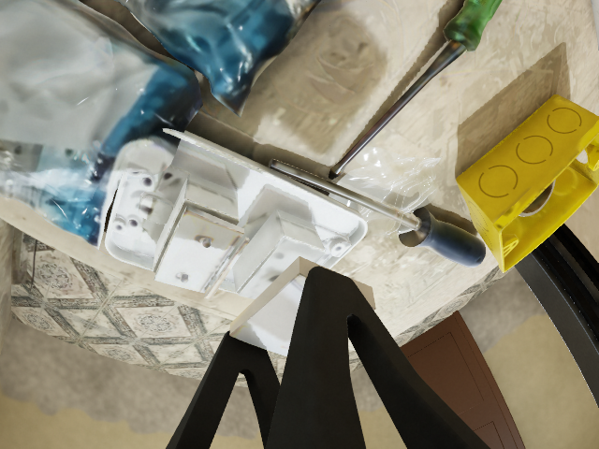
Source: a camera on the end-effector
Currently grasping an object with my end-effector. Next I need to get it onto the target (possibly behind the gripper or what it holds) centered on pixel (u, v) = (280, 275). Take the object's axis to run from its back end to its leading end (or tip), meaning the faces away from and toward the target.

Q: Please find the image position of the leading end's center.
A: (295, 308)
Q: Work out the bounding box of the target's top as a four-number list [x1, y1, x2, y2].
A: [237, 235, 328, 304]
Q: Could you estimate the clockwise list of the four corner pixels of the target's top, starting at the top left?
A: (286, 235), (328, 250), (275, 304), (237, 296)
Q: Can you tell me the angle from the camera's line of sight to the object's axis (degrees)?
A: 59 degrees
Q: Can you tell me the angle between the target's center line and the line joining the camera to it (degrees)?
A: 52 degrees
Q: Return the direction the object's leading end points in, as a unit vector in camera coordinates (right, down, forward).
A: [0.00, -0.67, 0.74]
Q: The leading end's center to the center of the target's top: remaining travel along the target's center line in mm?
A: 35.4 mm
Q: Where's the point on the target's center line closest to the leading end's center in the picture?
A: (294, 341)
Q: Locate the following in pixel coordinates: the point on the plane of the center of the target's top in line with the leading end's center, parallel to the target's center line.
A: (278, 235)
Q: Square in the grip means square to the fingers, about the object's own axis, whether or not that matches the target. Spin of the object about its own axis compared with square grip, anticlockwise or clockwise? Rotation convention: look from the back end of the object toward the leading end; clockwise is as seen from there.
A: anticlockwise
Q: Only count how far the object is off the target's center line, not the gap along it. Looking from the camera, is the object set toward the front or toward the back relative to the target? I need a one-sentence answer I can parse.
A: It is set toward the front.
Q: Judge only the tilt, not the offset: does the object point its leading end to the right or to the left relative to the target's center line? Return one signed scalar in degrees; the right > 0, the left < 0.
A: 12
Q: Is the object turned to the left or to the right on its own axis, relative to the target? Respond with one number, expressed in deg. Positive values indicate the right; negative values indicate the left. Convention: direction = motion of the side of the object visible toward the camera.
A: -3
